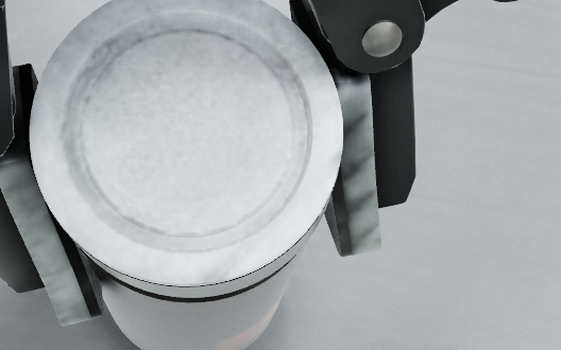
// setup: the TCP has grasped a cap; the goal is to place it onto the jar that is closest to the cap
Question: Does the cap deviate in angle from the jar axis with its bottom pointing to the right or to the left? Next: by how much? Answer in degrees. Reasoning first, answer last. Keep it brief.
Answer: Bottom at [192, 154]
10 mm back along its center line: [188, 135]
If it were straight, that would be at [192, 132]
The difference has a component of 3.6 px to the left
At about 7.67 px/mm, that's 3.6 / 7.67 = 0.5 mm
Its rear end leans asin(0.5 / 10) = 3° that way, so its bottom points to the right
Final answer: 3° right
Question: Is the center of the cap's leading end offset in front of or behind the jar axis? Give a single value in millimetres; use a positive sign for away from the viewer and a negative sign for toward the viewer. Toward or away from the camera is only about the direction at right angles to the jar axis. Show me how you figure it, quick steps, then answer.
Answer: Bottom at [192, 154], jar at [191, 167]
Gap along the axis ≈ 8.2 mm
Pushed straight on, it lands at [192, 170]
Its miss has a component of 2.6 px toward the viewer
Scale that way ≈ 6.52 px/mm
Offset = 2.6 / 6.52 = 0.4 mm
Final answer: -0.4
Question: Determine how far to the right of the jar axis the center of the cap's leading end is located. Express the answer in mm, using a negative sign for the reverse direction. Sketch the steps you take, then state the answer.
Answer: Bottom at [192, 154], jar at [191, 167]
Gap along the axis ≈ 8.2 mm
Pushed straight on, it lands at [192, 170]
Its miss has a component of 1.7 px to the right
Scale that way ≈ 6.82 px/mm
Offset = 1.7 / 6.82 = 0.2 mm
Final answer: 0.2
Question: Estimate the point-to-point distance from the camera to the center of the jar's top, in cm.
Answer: 16.2 cm
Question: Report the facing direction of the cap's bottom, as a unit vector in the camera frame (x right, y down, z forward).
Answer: [-0.06, 0.17, 0.98]
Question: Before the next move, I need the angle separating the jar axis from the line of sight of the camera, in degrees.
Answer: 16
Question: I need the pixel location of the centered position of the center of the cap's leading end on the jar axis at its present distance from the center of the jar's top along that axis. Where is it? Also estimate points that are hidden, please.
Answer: [190, 151]
